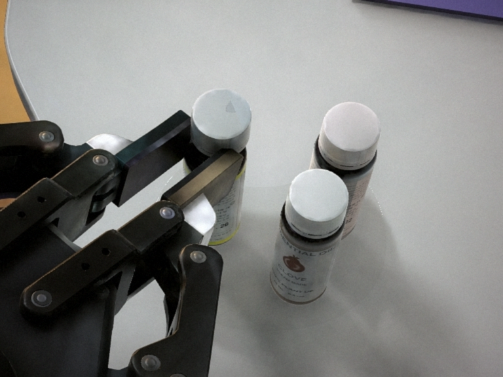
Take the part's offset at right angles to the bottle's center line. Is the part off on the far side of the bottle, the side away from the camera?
Yes
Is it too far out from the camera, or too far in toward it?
Too far out from the camera, 1.7 mm.
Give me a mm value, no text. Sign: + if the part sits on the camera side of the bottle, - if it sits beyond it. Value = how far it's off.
-1.7
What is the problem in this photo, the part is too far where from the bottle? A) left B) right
B
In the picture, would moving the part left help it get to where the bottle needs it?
Yes
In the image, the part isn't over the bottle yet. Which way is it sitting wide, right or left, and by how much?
Right, 1.3 mm
